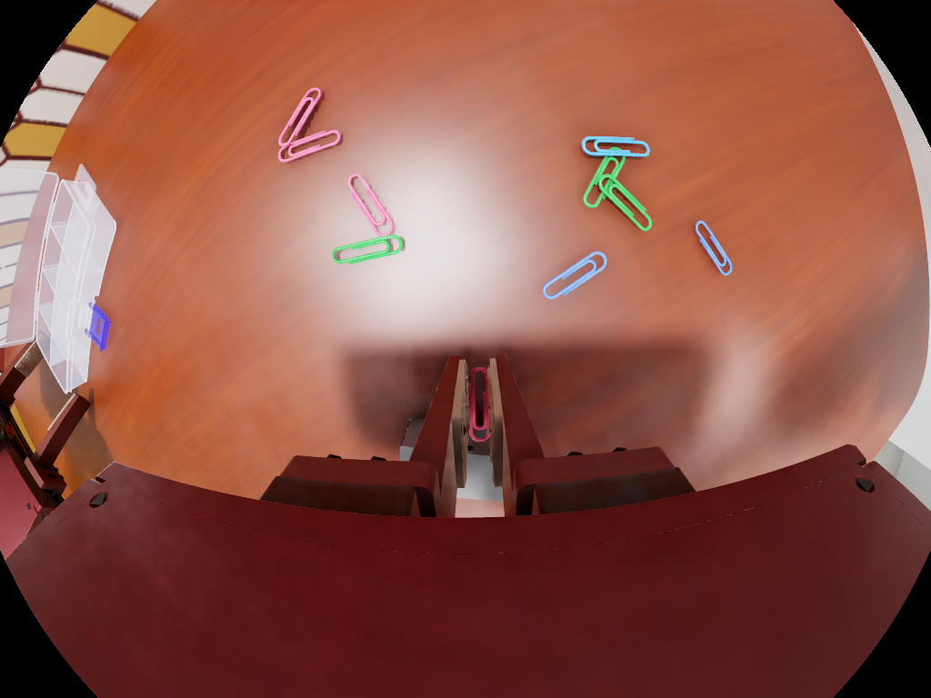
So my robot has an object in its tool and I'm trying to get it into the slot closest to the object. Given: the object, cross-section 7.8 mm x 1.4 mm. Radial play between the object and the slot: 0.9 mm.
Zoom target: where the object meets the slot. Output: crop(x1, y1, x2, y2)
crop(400, 340, 540, 480)
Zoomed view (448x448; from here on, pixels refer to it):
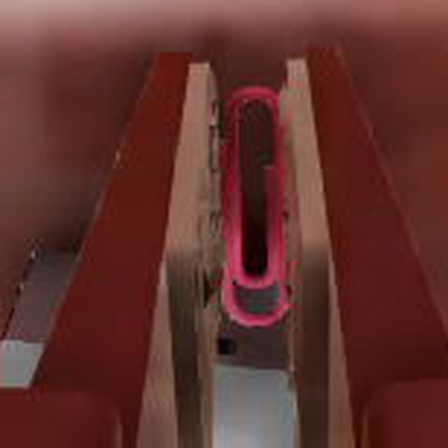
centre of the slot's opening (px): [192, 343]
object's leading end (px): [256, 327]
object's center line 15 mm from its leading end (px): [253, 203]
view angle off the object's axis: 64°
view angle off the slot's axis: 57°
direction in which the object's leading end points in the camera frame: [0.04, 0.98, 0.19]
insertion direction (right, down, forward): [-0.10, 0.95, 0.28]

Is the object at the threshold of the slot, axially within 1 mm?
no
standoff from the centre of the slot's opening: 3.2 mm
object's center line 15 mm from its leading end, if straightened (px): [273, 209]
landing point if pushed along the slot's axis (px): [253, 350]

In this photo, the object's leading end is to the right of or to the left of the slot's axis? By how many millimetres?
7.1 mm right

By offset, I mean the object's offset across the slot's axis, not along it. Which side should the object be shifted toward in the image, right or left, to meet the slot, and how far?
Left, 7.1 mm

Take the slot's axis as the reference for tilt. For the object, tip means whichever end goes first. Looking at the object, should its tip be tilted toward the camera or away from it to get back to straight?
away

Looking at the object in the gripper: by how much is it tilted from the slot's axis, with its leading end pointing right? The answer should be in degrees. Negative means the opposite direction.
9

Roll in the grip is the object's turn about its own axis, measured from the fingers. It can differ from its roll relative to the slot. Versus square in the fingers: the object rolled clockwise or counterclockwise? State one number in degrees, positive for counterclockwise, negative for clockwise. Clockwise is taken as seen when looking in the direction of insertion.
1
